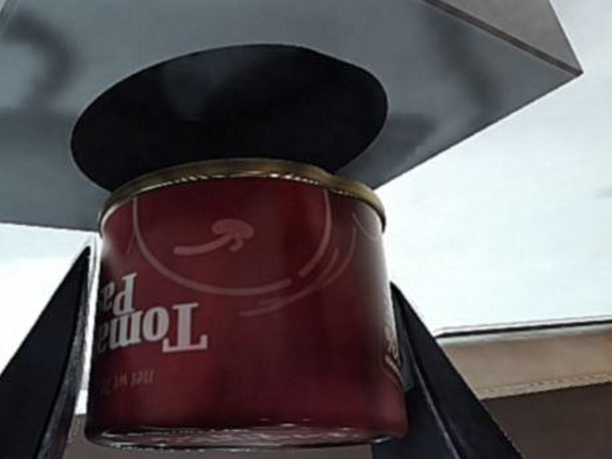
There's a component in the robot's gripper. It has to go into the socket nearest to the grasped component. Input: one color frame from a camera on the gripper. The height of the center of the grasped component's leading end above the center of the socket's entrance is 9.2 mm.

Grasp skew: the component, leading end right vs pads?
No

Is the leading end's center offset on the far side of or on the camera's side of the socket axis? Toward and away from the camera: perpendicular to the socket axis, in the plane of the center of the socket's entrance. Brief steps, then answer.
Leading end at [241, 223], socket at [232, 143]
Gap along the axis ≈ 9.2 mm
Pushed straight in, it lands at [235, 180]
Its miss has a component of 37.6 px away from the camera
Scale that way ≈ 2.35 px/mm
Offset = 37.6 / 2.35 = 16.0 mm
Final answer: Far side

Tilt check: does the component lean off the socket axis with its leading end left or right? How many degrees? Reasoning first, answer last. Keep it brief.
Leading end at [241, 223]
30 mm back along its center line: [244, 386]
If it were straight, that would be at [267, 385]
The difference has a component of 22.2 px left
At about 5.83 px/mm, that's 22.2 / 5.83 = 3.8 mm
Its tail end leans asin(3.8 / 30) = 7° that way, so its leading end points right
Final answer: 7 degrees right

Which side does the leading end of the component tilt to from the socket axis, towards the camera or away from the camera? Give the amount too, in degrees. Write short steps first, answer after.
If it were straight, the component would be seen about 69° from end-on
It's seen about 67° from end-on
Its tail end leans 69 - 67 = 2° towards the camera, so its leading end points away from the camera
Final answer: 2 degrees away
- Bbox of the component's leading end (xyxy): [98, 155, 383, 268]
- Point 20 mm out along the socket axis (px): [249, 250]
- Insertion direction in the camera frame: [-0.14, -0.89, 0.44]
